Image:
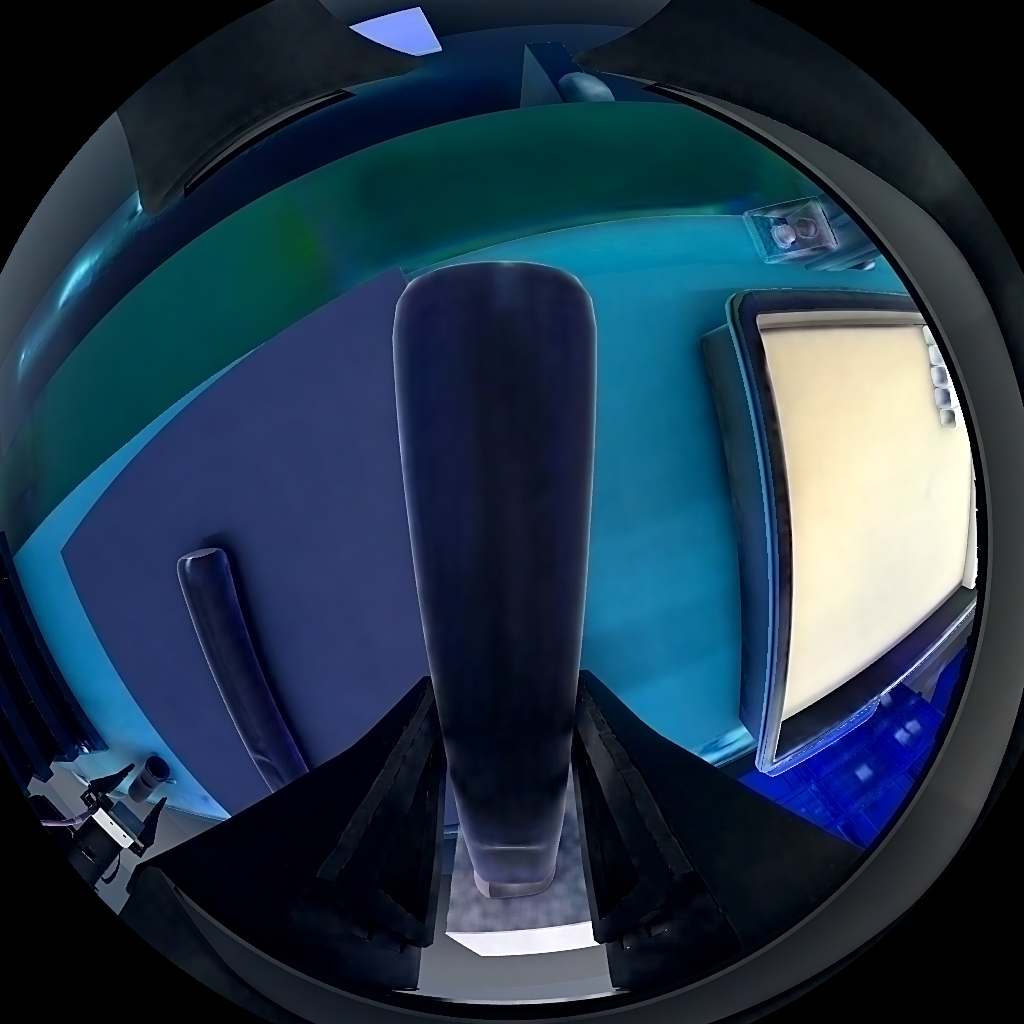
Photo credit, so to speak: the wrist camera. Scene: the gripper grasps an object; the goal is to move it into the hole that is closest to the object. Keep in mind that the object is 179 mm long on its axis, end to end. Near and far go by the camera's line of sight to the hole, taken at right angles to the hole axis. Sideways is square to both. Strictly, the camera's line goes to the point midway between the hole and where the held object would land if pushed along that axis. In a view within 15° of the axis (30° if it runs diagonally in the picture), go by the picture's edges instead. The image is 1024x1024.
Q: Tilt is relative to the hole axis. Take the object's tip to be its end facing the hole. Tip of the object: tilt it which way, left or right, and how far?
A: 10° to the right

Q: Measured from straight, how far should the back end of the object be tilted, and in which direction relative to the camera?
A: 13°, away from the camera

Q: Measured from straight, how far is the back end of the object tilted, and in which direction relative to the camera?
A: 13°, toward the camera

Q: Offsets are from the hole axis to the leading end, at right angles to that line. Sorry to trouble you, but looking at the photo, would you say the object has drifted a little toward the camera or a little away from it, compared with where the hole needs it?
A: away

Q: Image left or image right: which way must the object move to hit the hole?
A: Image left

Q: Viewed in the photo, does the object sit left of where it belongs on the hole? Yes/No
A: No

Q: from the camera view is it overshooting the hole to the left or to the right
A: to the right
